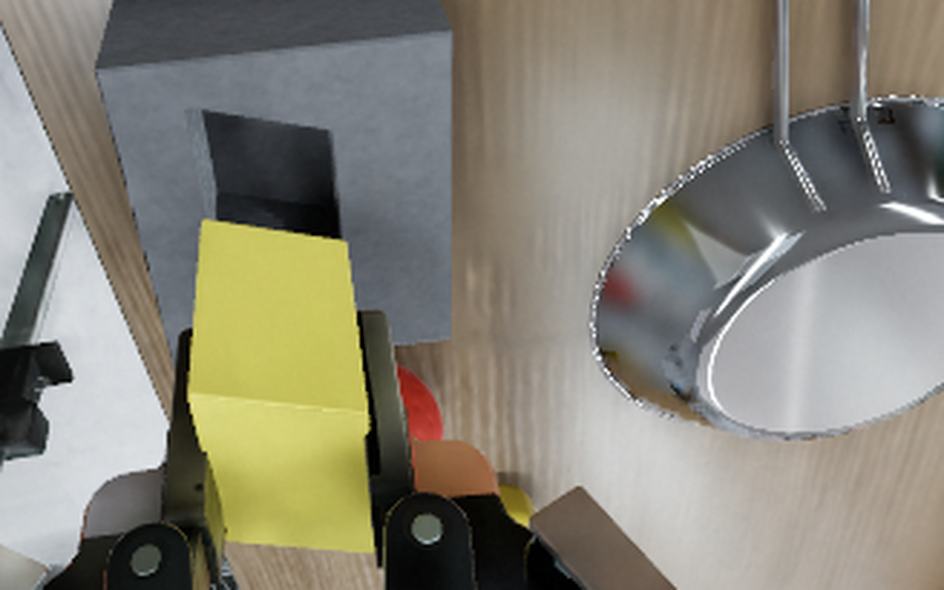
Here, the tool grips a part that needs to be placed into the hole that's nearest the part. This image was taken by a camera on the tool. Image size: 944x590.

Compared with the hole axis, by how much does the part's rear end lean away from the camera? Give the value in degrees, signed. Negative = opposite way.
0

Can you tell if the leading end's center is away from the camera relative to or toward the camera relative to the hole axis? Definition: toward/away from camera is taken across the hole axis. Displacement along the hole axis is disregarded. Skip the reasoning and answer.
Away

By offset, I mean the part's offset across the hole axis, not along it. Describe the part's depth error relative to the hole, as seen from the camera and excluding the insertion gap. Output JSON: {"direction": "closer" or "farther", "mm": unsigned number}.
{"direction": "farther", "mm": 8.1}

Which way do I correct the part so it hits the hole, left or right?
left

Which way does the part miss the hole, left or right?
right
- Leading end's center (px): (285, 301)
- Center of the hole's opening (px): (271, 197)
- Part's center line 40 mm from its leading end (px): (292, 481)
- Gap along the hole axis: 23.5 mm
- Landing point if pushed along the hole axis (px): (280, 224)
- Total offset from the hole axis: 8.3 mm
